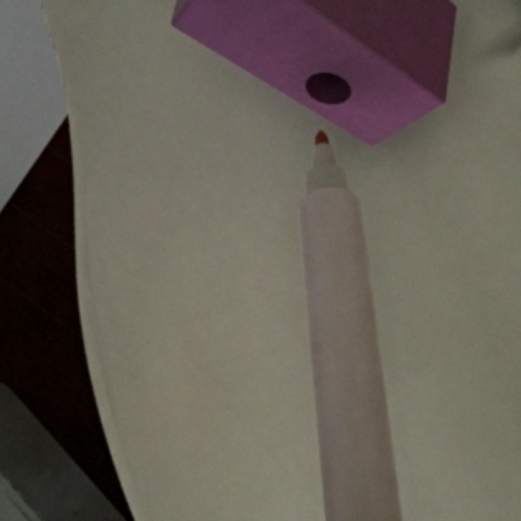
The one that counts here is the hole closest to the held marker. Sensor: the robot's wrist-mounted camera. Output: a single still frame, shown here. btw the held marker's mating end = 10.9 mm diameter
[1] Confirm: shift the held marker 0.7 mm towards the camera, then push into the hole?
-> No. That move goes the wrong way. Swing the held marker's tail end 12.2° left and 11.4° away from the camera, pivoting on its leading end. Move the held marker 0.7 mm away from the camera. Then push it straight in.

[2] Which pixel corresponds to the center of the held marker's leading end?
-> [320, 131]

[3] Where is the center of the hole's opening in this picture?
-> [328, 89]

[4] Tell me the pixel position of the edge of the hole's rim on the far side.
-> [325, 104]

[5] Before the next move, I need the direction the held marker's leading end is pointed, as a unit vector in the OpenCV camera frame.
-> [-0.09, -0.91, 0.39]

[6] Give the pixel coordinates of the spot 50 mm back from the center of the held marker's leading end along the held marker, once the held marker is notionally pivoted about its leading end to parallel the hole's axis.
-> [288, 319]

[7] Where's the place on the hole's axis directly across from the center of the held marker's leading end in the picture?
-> [320, 133]

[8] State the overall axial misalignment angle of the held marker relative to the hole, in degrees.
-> 16.6°
